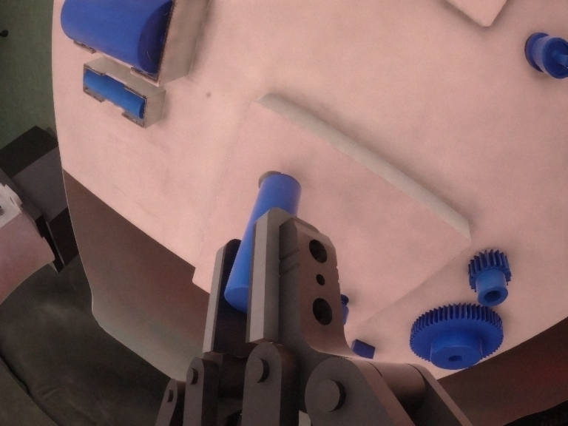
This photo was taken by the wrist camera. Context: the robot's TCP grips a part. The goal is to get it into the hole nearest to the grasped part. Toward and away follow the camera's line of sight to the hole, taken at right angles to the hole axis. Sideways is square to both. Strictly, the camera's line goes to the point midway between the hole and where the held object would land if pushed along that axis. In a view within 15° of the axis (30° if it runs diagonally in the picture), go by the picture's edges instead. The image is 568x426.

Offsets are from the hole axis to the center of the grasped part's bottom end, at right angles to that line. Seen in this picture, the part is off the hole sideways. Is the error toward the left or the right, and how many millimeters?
Toward the right, 1.7 mm

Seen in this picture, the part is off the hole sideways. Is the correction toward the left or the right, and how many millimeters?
Toward the left, 1.7 mm

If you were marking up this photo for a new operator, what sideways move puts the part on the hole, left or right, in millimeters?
Left, 1.7 mm

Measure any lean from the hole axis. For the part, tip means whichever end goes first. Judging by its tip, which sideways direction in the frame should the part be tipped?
Right

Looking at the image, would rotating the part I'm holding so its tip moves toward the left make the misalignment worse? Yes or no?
Yes

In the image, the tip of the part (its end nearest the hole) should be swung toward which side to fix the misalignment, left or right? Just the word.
right

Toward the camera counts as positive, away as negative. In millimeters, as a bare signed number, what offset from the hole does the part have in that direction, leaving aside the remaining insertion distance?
8.5
